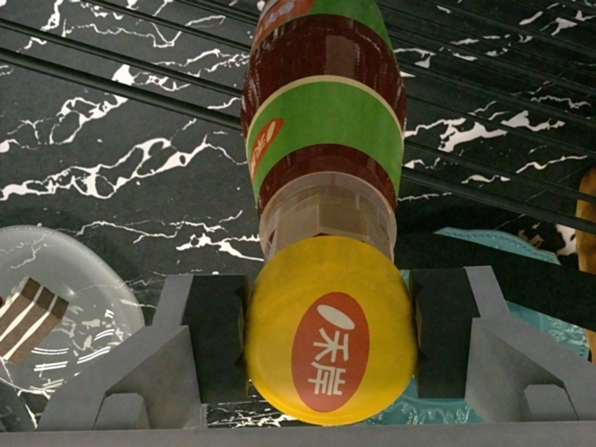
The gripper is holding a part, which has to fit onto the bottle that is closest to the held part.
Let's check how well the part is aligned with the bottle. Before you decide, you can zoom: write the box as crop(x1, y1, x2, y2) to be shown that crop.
crop(210, 150, 490, 430)
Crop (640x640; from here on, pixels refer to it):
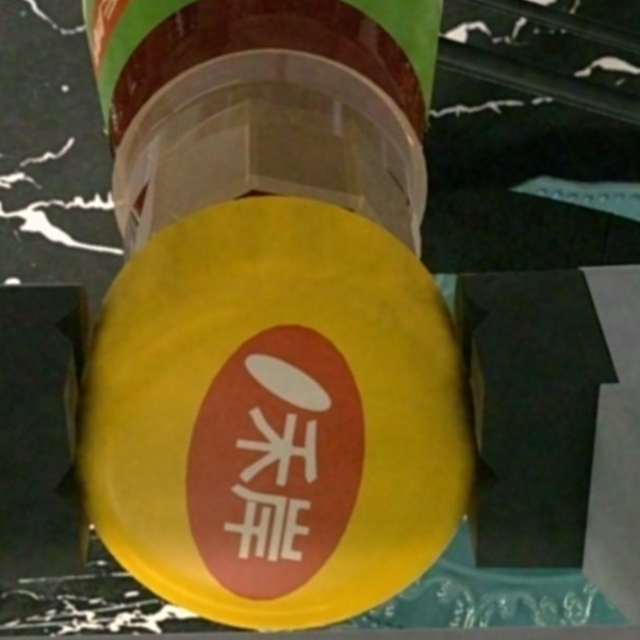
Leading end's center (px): (273, 368)
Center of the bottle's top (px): (273, 299)
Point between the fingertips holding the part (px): (271, 334)
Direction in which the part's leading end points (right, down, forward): [0.03, -0.31, 0.95]
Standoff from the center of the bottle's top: 7.3 mm
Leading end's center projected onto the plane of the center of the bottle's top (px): (271, 318)
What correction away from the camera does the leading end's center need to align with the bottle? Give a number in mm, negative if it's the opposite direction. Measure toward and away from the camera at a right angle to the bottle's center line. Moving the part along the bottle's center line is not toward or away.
-2.0
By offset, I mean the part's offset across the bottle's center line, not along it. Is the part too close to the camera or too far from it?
Too far
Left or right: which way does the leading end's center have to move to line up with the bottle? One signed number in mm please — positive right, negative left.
0.2
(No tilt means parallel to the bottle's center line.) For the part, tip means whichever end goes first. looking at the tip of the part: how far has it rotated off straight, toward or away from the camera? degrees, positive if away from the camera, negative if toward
+11.9°
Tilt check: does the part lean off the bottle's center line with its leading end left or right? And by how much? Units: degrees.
Right, 0.4°
